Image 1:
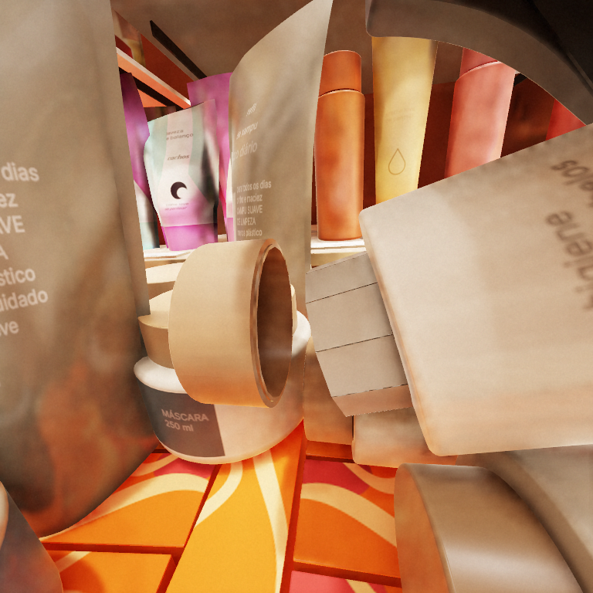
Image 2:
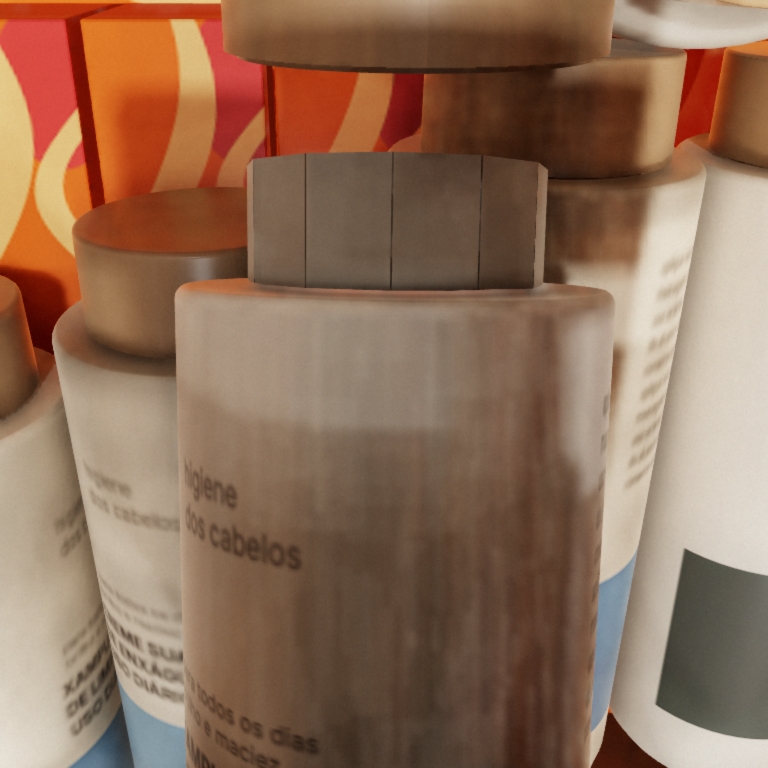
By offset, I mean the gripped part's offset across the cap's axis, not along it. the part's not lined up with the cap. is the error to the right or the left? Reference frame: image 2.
to the left
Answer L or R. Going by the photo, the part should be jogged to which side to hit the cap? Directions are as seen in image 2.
R
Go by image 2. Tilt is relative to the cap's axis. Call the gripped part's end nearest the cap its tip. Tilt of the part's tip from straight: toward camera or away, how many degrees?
Away, 16°
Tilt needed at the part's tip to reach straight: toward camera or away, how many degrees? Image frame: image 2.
Toward, 16°
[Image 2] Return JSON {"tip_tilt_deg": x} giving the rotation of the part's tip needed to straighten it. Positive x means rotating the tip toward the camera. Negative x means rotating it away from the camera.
{"tip_tilt_deg": 16}
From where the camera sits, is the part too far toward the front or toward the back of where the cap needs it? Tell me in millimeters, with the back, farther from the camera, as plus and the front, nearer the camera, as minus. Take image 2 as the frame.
+4 mm
